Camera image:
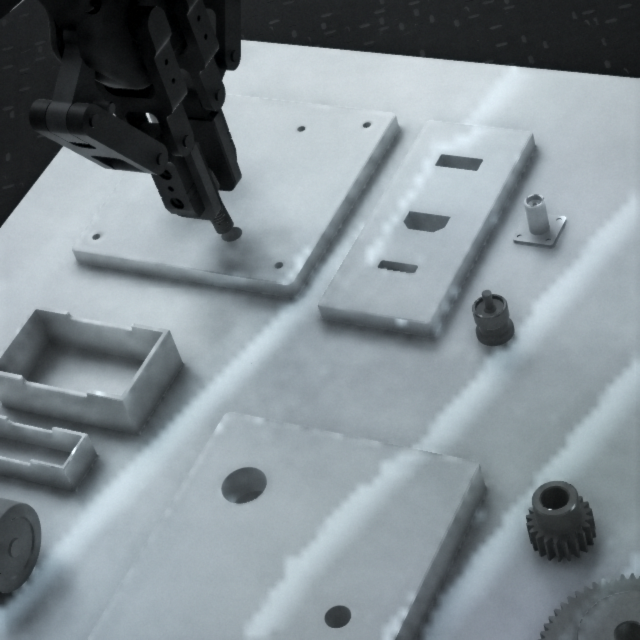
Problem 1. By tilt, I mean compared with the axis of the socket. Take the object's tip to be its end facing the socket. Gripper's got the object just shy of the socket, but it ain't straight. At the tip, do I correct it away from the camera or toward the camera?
Away
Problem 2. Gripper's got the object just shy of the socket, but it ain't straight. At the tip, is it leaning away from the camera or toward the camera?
Toward
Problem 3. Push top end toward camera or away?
toward
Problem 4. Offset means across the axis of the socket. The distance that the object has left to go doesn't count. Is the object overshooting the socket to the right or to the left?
left
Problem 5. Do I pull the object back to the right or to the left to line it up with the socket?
right
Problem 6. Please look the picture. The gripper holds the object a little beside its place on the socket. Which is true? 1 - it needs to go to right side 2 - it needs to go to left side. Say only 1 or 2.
1
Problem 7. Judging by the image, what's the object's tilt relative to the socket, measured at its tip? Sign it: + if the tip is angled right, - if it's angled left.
8°
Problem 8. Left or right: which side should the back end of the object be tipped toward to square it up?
Right
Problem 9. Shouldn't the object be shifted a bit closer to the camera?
Yes
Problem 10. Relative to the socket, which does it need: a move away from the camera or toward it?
toward
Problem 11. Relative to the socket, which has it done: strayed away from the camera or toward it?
away
